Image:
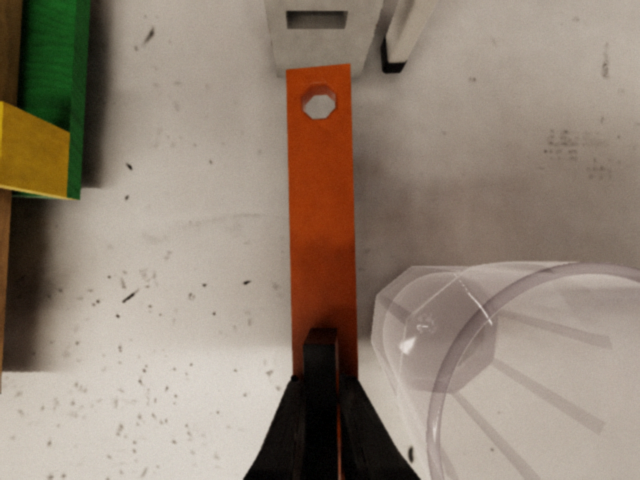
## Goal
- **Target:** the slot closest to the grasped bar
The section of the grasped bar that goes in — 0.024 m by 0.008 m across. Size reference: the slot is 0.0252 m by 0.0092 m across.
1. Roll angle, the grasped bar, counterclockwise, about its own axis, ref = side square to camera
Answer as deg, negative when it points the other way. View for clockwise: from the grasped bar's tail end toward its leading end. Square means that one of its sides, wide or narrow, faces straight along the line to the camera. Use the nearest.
6
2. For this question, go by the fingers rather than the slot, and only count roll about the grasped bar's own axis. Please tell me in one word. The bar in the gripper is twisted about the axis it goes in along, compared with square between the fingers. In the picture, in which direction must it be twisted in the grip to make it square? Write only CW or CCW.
CW
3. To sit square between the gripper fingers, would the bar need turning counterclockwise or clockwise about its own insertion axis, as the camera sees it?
Clockwise
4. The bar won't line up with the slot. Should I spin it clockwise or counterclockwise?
Spin it 9° clockwise.
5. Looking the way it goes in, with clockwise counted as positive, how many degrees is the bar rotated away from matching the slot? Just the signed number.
-9
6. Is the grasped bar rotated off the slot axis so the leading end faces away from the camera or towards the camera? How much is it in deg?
0°
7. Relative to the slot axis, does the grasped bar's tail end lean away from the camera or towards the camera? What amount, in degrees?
0°
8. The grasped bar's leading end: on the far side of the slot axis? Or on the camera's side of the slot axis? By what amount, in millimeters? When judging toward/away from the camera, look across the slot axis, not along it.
9.5 mm to the camera's side
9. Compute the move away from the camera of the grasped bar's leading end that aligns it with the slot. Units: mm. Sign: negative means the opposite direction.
9.5
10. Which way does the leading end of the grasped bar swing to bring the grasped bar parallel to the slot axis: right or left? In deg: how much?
1° left
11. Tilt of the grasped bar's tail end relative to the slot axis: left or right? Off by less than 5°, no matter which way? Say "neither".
neither
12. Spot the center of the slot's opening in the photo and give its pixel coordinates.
(316, 20)
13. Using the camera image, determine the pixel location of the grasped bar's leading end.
(318, 72)
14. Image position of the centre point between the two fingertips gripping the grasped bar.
(321, 391)
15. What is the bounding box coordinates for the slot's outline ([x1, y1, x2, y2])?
[285, 10, 348, 29]
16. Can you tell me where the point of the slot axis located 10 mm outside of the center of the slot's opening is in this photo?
(317, 44)
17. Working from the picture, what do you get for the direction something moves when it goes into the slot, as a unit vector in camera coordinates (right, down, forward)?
[-0.04, -1.00, 0.01]
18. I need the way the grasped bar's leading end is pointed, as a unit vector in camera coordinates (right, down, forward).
[-0.02, -1.00, 0.01]
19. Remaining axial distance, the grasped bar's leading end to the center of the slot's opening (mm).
28.2 mm
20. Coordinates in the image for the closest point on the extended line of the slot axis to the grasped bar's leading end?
(319, 87)
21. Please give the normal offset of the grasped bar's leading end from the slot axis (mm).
9.5
